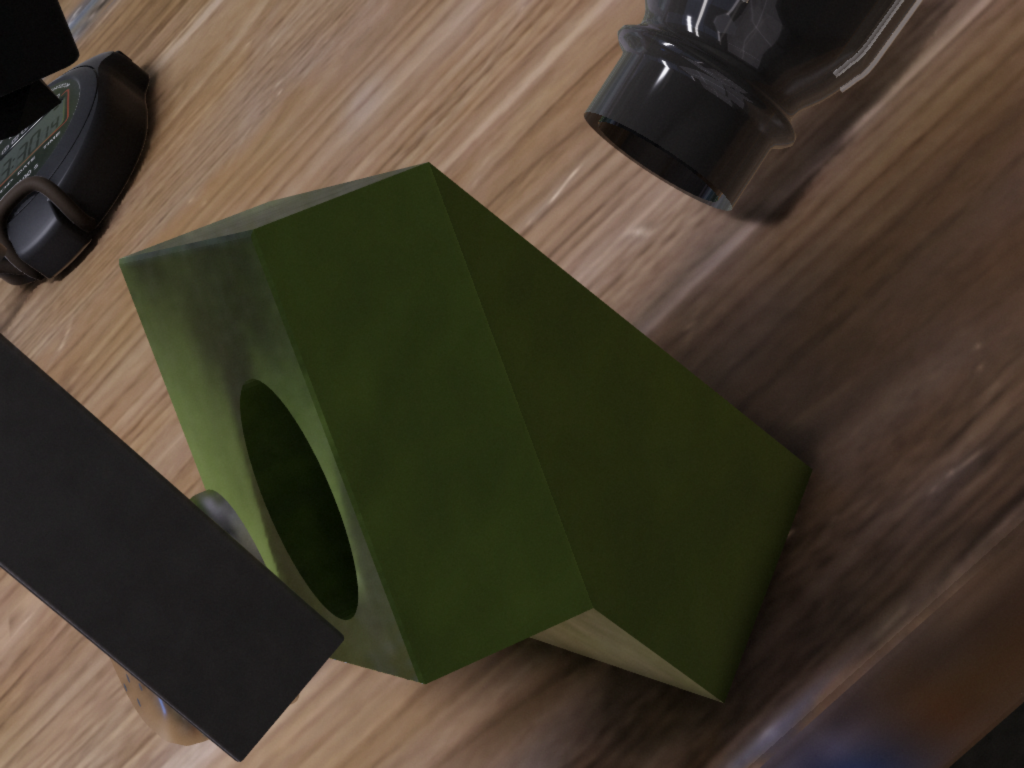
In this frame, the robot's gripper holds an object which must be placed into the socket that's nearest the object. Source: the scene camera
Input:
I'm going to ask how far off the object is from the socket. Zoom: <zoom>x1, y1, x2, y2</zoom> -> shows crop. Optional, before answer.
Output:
<zoom>20, 168, 620, 768</zoom>
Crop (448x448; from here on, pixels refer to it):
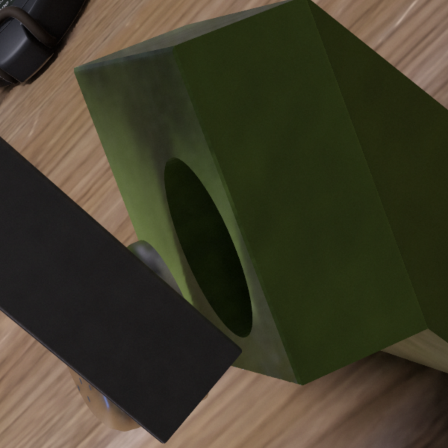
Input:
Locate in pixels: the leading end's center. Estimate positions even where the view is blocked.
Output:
(171, 319)
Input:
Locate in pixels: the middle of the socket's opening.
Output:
(207, 247)
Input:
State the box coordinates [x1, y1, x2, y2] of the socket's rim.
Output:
[164, 157, 252, 337]
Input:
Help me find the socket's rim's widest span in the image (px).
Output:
194
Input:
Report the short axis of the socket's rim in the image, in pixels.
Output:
50
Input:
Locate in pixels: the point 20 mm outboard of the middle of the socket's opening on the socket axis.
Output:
(114, 287)
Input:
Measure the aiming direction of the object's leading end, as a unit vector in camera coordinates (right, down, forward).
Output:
[0.87, -0.35, 0.33]
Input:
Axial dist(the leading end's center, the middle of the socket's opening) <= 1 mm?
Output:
No
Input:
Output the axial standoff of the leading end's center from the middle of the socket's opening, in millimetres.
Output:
11.4
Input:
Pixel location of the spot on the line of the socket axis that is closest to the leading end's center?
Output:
(154, 270)
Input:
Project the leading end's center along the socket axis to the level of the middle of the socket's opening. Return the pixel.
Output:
(223, 297)
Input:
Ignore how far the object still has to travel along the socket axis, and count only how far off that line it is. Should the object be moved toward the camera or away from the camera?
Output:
toward the camera
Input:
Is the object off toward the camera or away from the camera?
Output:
away from the camera
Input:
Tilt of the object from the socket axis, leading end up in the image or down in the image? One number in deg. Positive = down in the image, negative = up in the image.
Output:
+0.8
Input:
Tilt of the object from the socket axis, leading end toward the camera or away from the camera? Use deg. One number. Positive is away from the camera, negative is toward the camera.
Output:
-0.1
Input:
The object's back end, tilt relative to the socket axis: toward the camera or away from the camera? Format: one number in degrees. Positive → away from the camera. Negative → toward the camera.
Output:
+0.1
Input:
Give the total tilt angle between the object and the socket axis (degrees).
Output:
0.8
